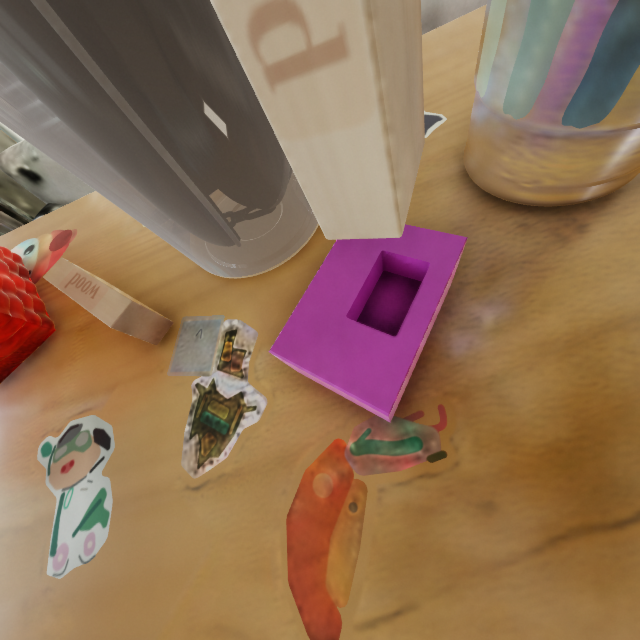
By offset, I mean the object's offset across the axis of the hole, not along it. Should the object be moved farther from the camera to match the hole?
No

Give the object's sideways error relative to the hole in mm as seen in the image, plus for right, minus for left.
-1 mm

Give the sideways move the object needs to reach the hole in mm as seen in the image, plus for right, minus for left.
+1 mm

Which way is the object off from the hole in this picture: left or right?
left

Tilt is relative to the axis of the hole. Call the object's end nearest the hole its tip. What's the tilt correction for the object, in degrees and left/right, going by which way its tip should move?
7° left

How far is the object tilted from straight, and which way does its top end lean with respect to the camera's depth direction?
3 degrees, top end away from the camera

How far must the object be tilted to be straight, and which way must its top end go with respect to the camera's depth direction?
3 degrees, top end toward the camera

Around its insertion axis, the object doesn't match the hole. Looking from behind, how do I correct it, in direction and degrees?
Clockwise by 12°

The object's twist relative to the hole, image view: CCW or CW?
CCW
